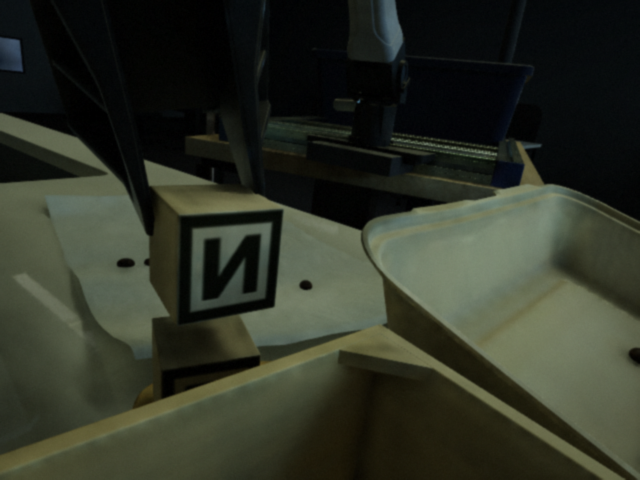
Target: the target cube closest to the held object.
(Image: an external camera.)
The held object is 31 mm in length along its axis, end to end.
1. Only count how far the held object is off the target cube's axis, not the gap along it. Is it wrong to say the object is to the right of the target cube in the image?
No
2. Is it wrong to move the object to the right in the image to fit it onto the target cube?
Yes
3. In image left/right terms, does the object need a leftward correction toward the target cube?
Yes
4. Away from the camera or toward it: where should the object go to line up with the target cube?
Away from it
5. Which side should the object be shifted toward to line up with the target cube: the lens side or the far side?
the far side
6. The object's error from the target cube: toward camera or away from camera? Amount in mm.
Toward camera, 3 mm.
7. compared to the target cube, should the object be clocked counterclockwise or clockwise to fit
clockwise
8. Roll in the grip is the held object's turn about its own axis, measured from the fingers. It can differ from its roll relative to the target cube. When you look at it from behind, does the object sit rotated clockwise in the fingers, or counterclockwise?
counterclockwise
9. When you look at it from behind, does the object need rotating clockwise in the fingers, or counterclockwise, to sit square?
clockwise
